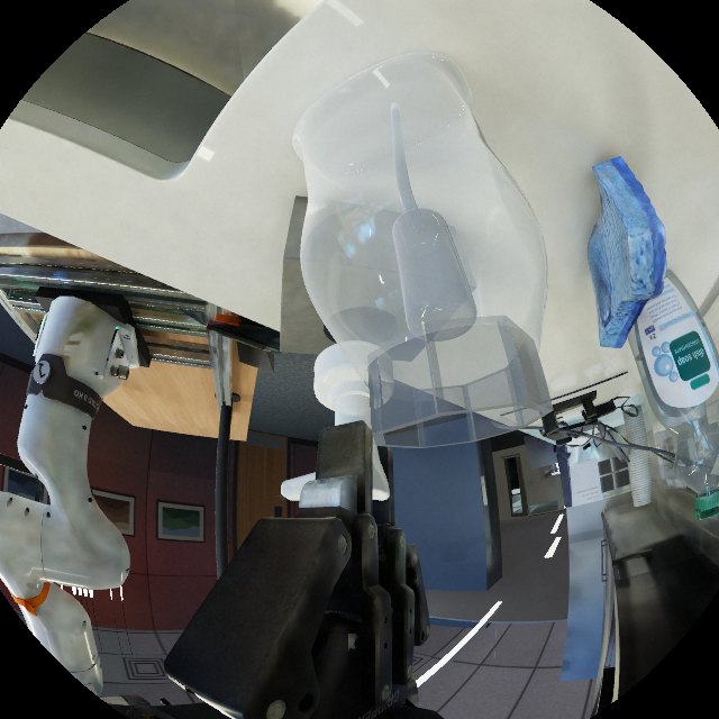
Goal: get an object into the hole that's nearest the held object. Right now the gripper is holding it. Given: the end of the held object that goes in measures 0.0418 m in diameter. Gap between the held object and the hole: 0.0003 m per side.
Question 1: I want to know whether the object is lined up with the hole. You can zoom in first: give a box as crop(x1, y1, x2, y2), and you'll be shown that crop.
crop(240, 270, 440, 470)
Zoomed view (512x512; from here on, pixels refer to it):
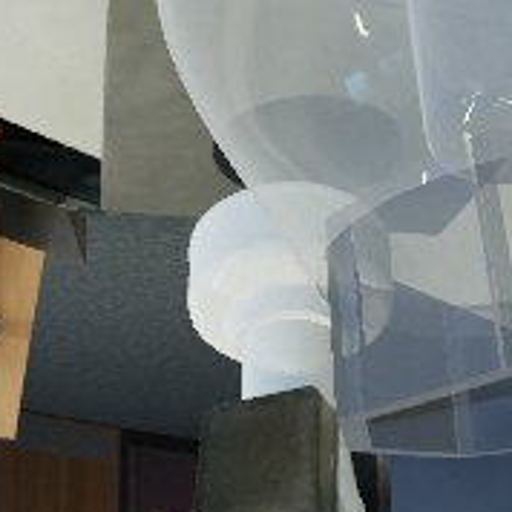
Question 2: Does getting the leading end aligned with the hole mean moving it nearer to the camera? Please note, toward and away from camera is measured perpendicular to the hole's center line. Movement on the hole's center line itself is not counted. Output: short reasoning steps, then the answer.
Leading end at (290, 254), hole at (309, 152)
Gap along the axis ≈ 23.1 mm
Pushed straight in, it lands at (286, 159)
Its miss has a component of 5.6 px further from the camera
Scale that way ≈ 2.38 px/mm
Offset = 5.6 / 2.38 = 2.4 mm
So: yes
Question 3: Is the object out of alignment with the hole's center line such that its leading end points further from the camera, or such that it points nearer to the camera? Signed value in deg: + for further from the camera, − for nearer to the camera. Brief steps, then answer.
If it were straight, the object would be seen about 66° from end-on
It's seen about 49° from end-on
Its tail end leans 66 - 49 = 17° nearer to the camera, so its leading end points further from the camera
So: 17
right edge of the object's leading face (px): (390, 249)
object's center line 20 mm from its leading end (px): (292, 332)
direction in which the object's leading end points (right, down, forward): [-0.03, -0.73, 0.68]
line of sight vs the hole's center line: 58°
